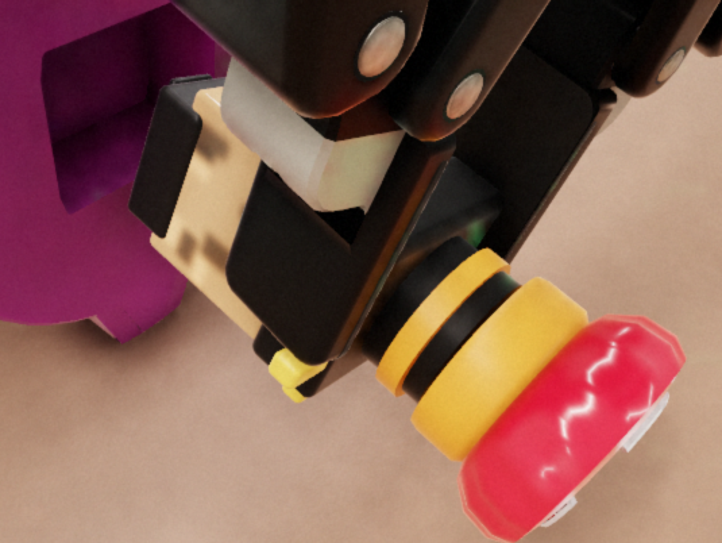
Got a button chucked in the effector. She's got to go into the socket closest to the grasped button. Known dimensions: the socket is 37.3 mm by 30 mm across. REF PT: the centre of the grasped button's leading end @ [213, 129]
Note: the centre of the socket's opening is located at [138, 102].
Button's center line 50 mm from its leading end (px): [431, 314]
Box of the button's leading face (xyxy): [119, 59, 299, 204]
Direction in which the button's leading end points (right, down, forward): [-0.71, -0.66, 0.23]
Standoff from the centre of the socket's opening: 12.9 mm
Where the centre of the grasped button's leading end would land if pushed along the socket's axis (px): [160, 96]
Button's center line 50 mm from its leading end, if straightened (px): [452, 276]

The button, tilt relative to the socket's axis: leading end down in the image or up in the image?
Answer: Up

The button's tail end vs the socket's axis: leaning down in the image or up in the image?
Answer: Down

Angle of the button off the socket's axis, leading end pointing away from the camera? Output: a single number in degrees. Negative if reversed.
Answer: -4.1

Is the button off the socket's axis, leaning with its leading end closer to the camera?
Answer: Yes

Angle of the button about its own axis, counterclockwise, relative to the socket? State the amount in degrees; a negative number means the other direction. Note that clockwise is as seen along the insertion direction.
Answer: -14.8

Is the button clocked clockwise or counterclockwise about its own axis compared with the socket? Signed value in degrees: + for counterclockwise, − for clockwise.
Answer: -14.8

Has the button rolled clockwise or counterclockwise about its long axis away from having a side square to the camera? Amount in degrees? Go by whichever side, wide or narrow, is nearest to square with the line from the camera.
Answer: Counterclockwise, 32.5°

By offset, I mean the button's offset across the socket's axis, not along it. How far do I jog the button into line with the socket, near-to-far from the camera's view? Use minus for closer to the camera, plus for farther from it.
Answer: -4.3 mm

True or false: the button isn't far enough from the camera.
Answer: False
